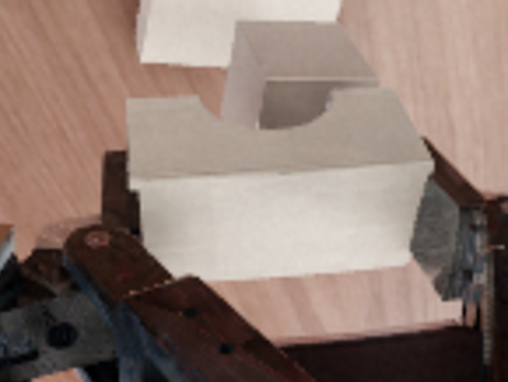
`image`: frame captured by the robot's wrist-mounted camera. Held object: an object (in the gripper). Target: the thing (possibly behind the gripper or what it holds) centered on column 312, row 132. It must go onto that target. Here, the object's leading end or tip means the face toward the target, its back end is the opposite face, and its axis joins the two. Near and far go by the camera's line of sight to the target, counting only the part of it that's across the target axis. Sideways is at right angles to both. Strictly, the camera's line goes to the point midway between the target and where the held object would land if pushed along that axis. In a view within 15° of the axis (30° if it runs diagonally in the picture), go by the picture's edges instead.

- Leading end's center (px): (259,144)
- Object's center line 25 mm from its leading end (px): (279,216)
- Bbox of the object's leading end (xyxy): [125, 85, 392, 199]
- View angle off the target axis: 42 deg
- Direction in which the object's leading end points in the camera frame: [-0.06, -0.51, 0.86]
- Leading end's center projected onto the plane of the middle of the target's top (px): (255,135)
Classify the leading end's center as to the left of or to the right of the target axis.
Left
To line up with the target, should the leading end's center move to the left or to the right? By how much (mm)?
Right, 12.6 mm
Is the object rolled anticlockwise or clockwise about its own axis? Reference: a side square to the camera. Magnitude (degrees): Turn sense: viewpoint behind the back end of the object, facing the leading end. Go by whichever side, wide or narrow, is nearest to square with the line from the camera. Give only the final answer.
Clockwise, 17 deg
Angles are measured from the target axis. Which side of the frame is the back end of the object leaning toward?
Left
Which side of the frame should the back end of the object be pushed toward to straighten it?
Right
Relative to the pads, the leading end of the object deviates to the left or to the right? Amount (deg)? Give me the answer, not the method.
0 deg
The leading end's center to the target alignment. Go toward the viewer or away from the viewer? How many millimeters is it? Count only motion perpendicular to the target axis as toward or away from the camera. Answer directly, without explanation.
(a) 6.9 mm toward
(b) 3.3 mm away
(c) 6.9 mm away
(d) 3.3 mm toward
c
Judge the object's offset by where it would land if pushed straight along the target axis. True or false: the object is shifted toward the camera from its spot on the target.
True
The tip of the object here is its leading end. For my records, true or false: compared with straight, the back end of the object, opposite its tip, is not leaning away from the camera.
True
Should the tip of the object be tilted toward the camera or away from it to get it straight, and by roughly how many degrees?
Toward the camera, 4°
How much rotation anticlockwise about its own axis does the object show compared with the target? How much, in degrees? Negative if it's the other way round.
+6
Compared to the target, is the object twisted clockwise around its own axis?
No
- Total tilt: 6 deg
